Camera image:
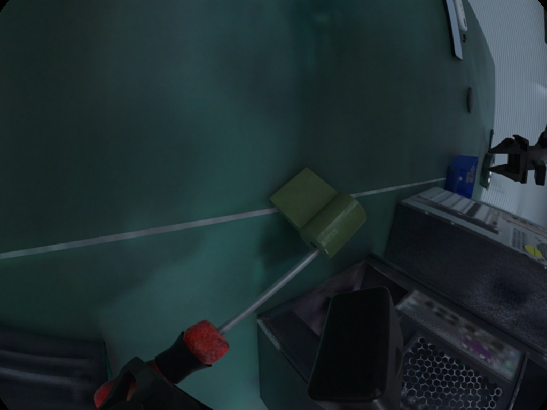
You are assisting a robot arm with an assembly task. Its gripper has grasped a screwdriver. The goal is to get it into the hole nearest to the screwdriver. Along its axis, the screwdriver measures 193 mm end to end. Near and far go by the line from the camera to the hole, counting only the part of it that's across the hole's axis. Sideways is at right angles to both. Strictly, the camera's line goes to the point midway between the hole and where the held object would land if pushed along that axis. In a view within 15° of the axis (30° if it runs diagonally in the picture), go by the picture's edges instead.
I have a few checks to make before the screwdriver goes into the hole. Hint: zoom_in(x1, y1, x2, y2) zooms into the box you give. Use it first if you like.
zoom_in(260, 200, 360, 300)
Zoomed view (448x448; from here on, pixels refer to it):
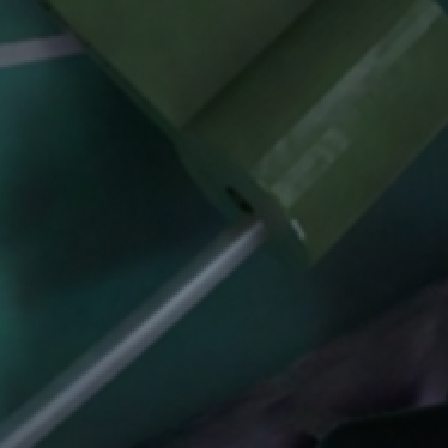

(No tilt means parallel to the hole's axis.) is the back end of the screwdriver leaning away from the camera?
no

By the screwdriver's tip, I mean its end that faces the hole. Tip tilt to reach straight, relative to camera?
11° toward the camera.

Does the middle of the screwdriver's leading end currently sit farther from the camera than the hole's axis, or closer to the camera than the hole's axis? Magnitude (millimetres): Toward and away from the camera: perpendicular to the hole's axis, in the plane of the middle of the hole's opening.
Closer, 1.6 mm

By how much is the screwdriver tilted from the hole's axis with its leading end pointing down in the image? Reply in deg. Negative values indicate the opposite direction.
1

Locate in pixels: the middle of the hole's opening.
x=240, y=201

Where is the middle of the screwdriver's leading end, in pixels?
x=256, y=224

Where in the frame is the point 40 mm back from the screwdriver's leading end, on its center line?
x=71, y=390

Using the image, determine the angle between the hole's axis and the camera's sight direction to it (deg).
76°

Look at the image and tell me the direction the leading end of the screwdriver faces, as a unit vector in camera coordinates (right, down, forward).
[0.74, -0.54, 0.40]

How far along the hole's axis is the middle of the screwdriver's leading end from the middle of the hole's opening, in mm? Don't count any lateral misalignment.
1.0 mm

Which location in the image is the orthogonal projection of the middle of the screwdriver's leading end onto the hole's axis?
x=235, y=205

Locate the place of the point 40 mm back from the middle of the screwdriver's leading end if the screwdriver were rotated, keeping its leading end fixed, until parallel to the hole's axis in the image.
x=71, y=398

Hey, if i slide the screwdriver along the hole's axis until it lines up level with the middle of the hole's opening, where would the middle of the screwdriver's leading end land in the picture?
x=261, y=219
